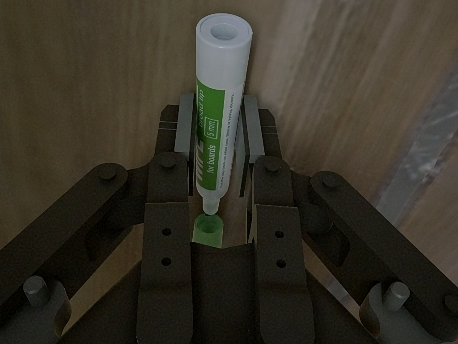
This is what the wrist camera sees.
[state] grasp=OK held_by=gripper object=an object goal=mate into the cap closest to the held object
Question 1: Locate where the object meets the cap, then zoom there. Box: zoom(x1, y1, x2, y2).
zoom(150, 140, 250, 240)
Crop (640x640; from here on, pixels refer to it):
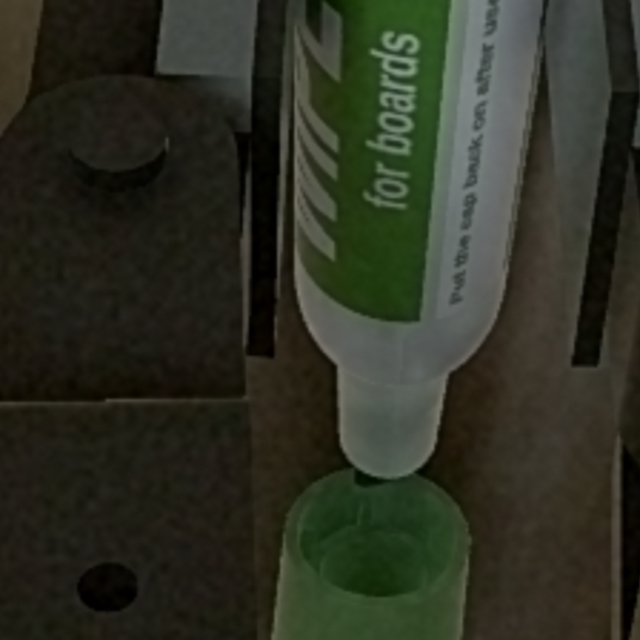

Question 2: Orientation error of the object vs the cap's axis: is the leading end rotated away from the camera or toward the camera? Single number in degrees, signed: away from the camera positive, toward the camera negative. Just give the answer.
+12

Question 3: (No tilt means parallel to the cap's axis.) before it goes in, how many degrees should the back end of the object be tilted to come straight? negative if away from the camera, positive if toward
-12°

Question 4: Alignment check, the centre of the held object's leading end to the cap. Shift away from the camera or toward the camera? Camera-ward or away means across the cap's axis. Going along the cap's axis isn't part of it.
toward
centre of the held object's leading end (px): (373,480)
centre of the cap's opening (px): (377,534)
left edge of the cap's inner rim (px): (297,526)
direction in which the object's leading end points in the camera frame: [-0.08, 0.59, 0.80]

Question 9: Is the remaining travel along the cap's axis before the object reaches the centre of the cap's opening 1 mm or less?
yes
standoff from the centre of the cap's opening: 0.5 mm
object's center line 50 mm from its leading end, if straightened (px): (419,19)
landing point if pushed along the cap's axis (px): (373,485)
